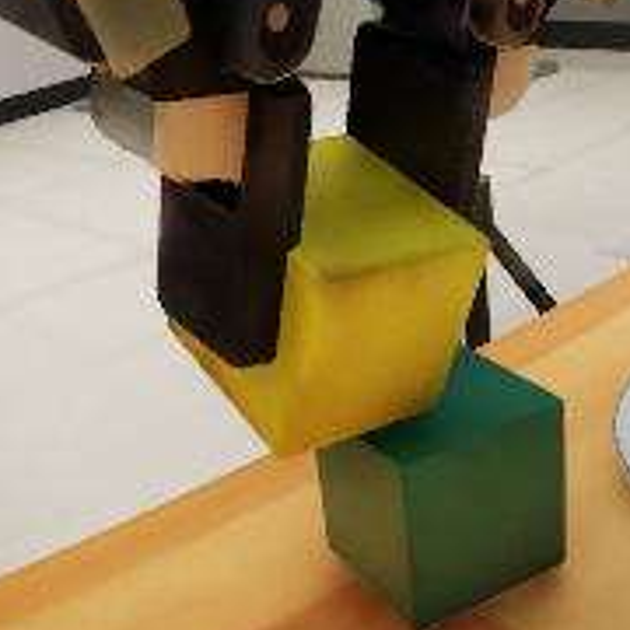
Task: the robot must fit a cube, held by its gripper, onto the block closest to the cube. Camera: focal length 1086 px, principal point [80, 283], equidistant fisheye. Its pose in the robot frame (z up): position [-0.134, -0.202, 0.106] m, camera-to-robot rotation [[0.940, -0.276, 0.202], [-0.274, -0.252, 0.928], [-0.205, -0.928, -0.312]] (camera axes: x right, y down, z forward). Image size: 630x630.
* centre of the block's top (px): [432, 395]
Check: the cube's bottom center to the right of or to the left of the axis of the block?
left
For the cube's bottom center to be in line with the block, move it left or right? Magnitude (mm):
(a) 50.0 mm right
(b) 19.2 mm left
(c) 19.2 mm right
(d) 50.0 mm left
c
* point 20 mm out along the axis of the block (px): [420, 272]
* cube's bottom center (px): [300, 367]
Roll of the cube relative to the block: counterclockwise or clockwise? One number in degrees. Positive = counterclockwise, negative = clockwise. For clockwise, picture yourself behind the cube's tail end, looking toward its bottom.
8
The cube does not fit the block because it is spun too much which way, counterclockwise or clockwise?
counterclockwise
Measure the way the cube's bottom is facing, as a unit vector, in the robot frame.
[-0.18, 0.36, -0.92]
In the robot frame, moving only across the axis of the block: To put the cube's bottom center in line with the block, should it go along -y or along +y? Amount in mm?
-y, 5.8 mm
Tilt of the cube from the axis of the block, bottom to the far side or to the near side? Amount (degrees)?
far side, 15°
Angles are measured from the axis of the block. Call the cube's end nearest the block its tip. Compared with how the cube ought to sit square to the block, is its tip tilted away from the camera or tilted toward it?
Away from the camera
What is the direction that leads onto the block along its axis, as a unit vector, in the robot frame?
[0.00, 0.00, -1.00]
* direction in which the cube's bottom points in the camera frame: [-0.08, 0.81, 0.58]
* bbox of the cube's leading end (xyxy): [164, 288, 437, 464]
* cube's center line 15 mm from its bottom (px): [321, 284]
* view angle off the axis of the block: 63°
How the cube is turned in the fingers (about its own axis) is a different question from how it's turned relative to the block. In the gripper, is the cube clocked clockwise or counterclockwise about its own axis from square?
clockwise
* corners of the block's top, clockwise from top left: [302, 392], [455, 337], [569, 398], [402, 467]
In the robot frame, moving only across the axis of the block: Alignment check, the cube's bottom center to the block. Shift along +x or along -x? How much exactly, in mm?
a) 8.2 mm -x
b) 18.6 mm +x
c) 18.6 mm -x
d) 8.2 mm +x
b
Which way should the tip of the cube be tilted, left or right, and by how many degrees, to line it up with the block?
Right, 19 degrees
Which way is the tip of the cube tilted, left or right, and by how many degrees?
Left, 19 degrees
